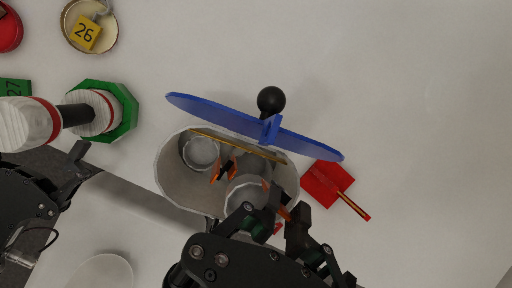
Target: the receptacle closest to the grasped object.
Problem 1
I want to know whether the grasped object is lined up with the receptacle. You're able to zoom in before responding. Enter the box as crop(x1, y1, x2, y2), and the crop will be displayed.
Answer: crop(140, 58, 370, 288)
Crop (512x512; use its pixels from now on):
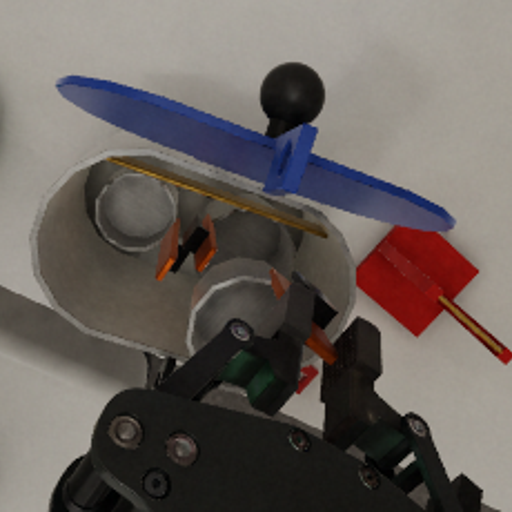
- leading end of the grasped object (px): (242, 309)
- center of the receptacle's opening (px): (245, 258)
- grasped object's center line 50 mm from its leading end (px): (249, 348)
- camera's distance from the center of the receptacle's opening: 33.2 cm
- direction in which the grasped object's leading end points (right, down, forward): [-0.08, -0.08, 0.99]
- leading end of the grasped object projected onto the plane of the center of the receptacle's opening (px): (230, 256)
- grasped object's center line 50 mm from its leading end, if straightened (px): (254, 364)
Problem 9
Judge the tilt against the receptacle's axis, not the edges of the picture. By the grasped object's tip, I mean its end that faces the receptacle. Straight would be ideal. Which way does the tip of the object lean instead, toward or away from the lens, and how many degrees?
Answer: Away from the lens, 7°
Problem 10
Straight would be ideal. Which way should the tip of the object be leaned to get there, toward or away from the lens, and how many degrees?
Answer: Toward the lens, 7°
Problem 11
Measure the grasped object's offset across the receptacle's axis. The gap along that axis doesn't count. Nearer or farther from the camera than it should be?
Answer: nearer
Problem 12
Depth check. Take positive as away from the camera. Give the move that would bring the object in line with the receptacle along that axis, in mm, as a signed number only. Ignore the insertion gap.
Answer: +3
